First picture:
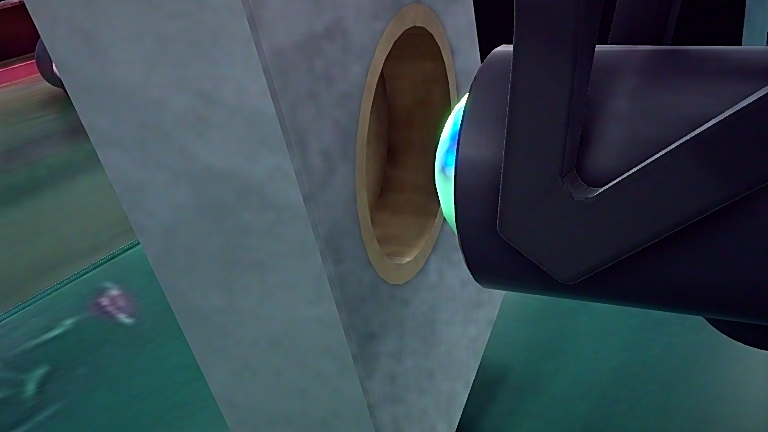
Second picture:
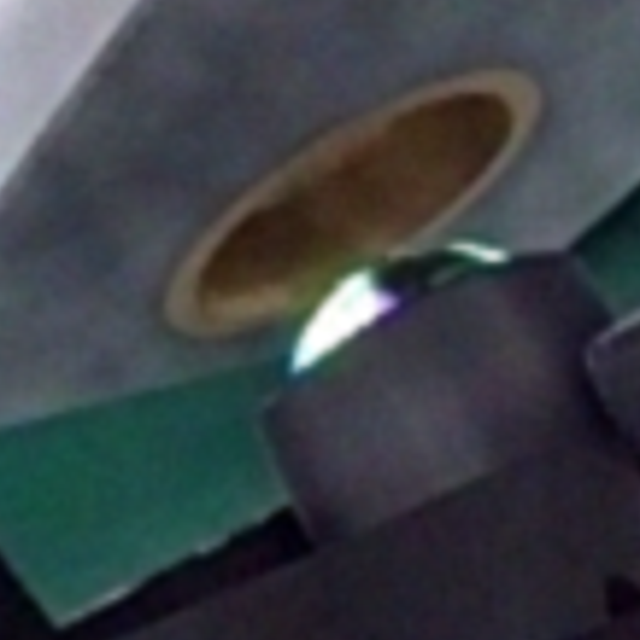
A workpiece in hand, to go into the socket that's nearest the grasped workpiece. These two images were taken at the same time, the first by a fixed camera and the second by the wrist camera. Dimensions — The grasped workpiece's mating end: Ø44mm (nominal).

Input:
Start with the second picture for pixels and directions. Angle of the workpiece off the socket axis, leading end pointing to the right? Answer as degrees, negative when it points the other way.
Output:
4
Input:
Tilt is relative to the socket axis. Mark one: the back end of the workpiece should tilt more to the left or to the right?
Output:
right
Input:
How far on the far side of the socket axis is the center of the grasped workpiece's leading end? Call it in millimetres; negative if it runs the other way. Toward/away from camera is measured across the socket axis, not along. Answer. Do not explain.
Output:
2.7
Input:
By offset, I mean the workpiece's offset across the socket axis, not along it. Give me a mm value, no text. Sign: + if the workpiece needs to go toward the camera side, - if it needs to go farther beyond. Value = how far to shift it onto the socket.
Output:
2.7
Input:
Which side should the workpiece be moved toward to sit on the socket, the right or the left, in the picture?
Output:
right
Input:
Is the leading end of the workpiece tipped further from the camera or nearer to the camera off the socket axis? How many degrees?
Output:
further, 1°
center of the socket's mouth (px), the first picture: [413, 146]
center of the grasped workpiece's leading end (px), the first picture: [444, 164]
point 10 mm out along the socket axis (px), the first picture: [463, 150]
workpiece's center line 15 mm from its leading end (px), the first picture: [522, 169]
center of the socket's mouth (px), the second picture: [358, 211]
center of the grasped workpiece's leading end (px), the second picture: [377, 274]
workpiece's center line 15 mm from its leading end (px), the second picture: [436, 379]
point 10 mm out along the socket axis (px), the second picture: [401, 277]
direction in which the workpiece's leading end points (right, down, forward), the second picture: [-0.44, -0.85, 0.28]
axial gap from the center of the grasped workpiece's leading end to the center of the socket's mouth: 7.2 mm
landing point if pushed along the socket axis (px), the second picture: [347, 226]
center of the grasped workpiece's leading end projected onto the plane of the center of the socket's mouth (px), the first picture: [408, 161]
